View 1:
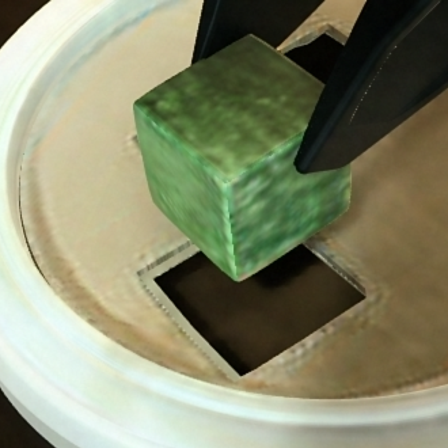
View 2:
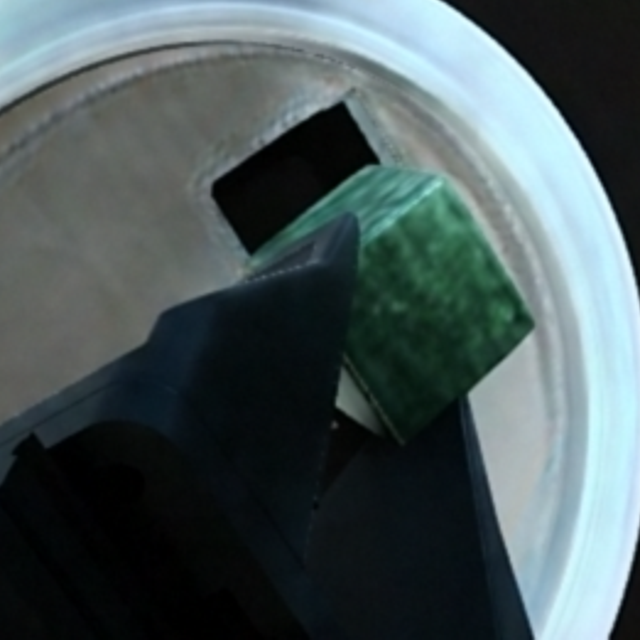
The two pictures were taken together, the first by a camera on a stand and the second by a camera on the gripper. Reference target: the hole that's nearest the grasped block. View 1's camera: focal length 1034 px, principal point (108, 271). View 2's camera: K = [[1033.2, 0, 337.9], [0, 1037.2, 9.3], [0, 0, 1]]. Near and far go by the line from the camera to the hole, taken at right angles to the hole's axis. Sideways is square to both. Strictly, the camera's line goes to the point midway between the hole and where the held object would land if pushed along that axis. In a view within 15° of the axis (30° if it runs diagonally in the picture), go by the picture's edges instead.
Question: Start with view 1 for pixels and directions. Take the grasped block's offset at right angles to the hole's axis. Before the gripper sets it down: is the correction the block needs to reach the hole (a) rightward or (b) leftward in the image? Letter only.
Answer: b
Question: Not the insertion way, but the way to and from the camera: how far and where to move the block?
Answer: 9.7 mm closer to the camera
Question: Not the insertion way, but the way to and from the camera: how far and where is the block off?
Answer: 9.7 mm too far from the camera
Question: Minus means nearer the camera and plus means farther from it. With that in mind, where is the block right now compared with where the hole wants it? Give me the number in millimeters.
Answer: +9.7 mm
